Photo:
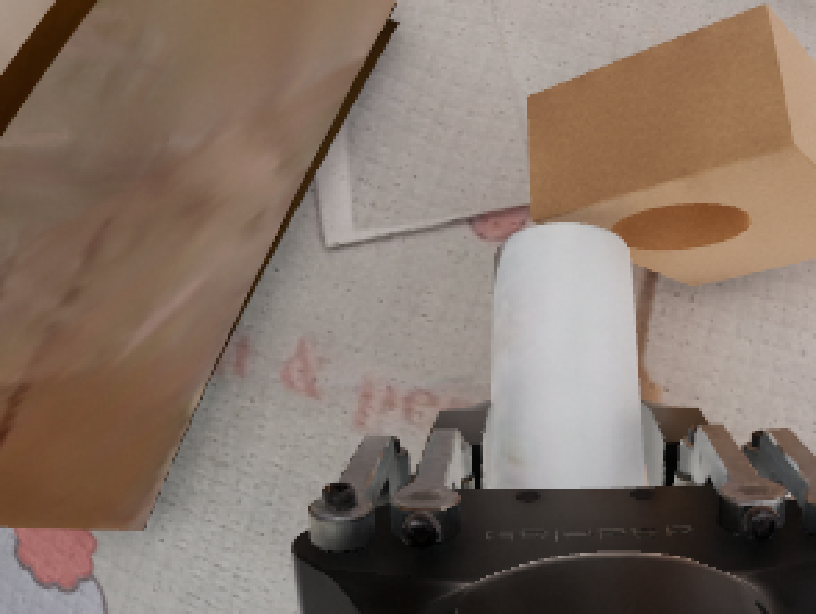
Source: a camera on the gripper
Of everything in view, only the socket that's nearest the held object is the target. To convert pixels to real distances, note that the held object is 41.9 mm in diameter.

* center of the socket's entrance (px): [681, 228]
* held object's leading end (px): [562, 258]
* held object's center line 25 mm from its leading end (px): [564, 332]
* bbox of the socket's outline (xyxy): [610, 202, 751, 250]
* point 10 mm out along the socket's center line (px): [683, 259]
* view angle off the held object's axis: 61°
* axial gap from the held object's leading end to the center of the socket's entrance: 8 mm
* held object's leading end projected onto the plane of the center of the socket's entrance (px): [561, 235]
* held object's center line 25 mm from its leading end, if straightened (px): [565, 338]
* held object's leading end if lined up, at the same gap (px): [683, 252]
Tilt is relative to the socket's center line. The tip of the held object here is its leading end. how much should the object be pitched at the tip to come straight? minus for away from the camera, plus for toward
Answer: +12°
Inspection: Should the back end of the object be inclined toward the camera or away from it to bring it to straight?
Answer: The back end should be inclined 12° away from the camera.
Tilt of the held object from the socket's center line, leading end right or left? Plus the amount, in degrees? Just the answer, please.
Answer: 0°
